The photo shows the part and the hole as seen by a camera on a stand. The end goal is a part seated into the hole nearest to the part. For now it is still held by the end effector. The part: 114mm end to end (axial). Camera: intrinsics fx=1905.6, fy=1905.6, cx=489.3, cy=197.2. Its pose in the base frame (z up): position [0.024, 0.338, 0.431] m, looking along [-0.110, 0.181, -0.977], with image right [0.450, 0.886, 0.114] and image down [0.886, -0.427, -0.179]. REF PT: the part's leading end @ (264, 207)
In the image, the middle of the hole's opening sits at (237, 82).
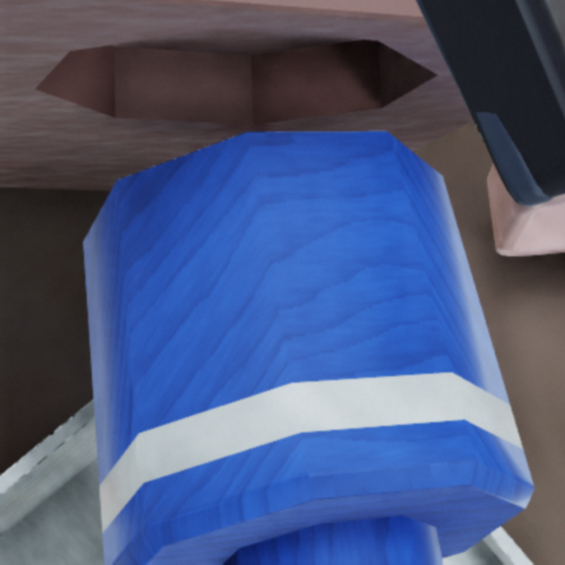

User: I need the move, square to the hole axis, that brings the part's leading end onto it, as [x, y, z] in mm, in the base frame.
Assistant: [-1.6, -3.6, 15.6]
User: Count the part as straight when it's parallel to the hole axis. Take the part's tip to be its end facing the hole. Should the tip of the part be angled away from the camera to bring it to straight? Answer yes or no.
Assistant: no
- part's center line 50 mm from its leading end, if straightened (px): (272, 494)
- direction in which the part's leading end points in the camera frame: [-0.21, -0.90, 0.38]
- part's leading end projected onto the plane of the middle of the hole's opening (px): (261, 102)
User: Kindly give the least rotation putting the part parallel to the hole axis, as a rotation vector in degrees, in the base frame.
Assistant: [5, 12, -8]
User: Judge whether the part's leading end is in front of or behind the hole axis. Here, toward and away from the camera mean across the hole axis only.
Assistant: behind
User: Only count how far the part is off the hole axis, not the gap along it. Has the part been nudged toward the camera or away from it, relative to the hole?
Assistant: Away from it
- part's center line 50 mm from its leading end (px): (313, 479)
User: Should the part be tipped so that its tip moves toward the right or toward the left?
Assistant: Its tip should move toward the right.
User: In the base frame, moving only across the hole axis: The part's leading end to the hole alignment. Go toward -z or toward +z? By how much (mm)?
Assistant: +z, 15.6 mm
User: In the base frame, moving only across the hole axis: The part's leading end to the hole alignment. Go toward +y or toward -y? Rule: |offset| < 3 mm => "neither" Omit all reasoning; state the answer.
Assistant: -y
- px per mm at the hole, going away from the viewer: 1.4
